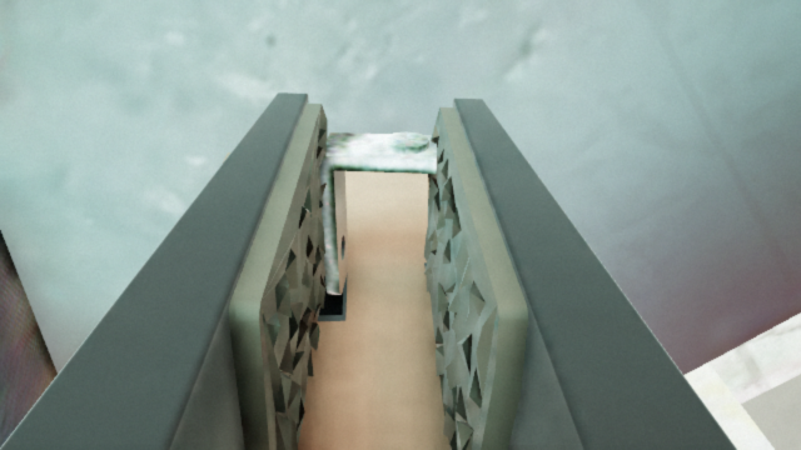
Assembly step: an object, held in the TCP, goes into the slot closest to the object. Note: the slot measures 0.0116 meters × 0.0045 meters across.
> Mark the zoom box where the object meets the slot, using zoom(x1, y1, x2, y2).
zoom(200, 120, 460, 380)
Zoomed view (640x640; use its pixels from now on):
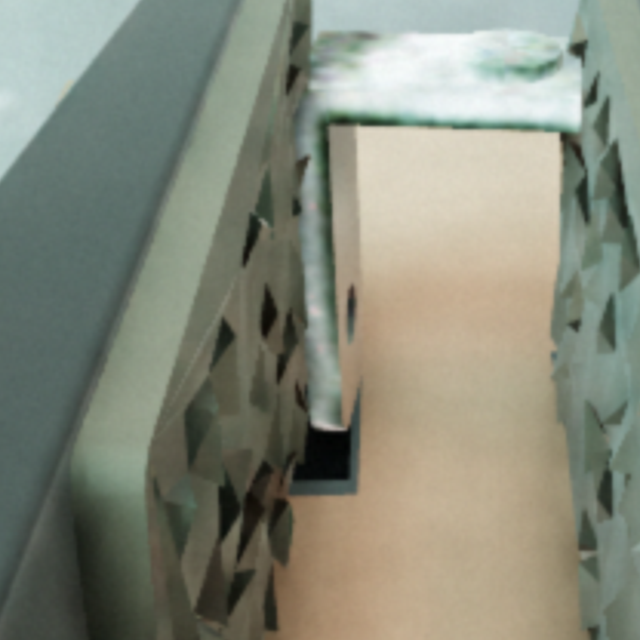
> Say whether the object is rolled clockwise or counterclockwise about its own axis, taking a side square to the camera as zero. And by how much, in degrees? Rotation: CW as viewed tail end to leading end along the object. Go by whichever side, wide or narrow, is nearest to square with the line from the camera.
10 degrees clockwise
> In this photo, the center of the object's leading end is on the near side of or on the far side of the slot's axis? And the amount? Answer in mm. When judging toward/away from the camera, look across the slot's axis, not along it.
0.1 mm to the far side
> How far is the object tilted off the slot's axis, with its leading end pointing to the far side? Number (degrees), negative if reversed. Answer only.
0
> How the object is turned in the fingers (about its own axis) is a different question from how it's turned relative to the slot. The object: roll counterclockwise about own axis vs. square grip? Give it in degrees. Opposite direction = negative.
-5
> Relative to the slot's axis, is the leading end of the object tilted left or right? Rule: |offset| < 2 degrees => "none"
none
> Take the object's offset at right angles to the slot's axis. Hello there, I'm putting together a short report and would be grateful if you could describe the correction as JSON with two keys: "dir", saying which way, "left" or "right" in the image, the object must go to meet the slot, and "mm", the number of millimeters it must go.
{"dir": "left", "mm": 1.6}
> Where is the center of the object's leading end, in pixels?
(339, 400)
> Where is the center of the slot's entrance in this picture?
(314, 421)
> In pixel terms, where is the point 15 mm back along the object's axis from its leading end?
(328, 178)
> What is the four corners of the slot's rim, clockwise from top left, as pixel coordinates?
(283, 369), (353, 368), (349, 479), (270, 482)
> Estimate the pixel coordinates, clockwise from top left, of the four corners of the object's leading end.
(335, 359), (365, 361), (343, 445), (311, 443)
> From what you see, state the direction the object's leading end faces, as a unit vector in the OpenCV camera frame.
[-0.01, 0.88, 0.48]
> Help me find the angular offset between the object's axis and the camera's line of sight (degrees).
56
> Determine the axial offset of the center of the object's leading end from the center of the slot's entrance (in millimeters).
1.4
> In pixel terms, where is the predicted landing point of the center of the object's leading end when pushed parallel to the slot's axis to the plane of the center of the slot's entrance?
(340, 419)
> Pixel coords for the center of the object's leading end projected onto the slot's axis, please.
(313, 403)
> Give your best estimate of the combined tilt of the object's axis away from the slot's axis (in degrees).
0
